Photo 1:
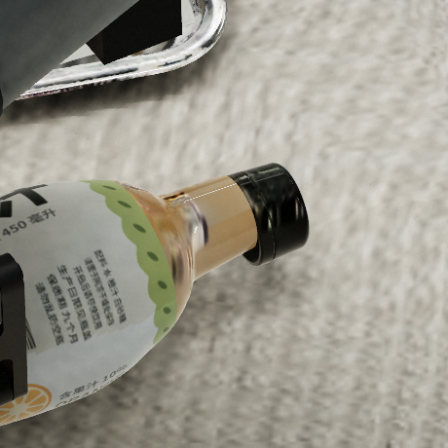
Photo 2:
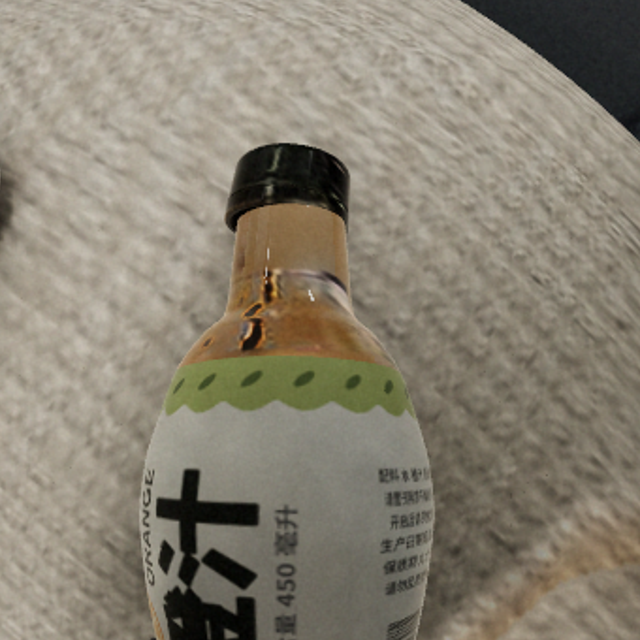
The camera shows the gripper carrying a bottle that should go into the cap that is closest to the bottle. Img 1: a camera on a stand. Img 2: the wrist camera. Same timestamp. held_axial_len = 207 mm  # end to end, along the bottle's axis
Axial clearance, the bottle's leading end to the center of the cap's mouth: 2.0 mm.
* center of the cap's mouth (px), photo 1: [240, 221]
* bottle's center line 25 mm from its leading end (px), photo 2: [289, 320]
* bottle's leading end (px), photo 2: [291, 225]
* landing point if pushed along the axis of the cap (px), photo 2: [292, 218]
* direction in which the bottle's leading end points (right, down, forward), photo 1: [0.85, -0.38, 0.36]
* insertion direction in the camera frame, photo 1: [0.90, -0.33, 0.29]
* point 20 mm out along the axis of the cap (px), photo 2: [276, 298]
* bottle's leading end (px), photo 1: [236, 211]
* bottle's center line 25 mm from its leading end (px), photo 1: [170, 240]
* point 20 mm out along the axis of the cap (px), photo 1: [185, 241]
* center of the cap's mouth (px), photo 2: [285, 227]
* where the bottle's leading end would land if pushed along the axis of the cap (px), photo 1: [242, 209]
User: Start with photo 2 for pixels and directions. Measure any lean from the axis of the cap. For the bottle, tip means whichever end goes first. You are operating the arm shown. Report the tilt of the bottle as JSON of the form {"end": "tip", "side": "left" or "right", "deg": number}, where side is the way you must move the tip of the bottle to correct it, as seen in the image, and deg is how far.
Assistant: {"end": "tip", "side": "right", "deg": 5}
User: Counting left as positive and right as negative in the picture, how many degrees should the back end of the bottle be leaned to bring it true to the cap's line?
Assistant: 5°
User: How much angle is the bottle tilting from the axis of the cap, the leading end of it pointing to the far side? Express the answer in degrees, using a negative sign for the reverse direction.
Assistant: 1
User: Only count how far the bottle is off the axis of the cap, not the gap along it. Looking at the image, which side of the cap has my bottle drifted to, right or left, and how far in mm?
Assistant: Right, 1 mm
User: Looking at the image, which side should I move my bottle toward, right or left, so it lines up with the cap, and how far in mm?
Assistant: Left, 1 mm
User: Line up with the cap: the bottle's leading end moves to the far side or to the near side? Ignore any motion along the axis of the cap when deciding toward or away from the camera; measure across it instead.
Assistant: far side
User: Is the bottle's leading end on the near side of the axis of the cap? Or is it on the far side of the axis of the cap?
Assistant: near side
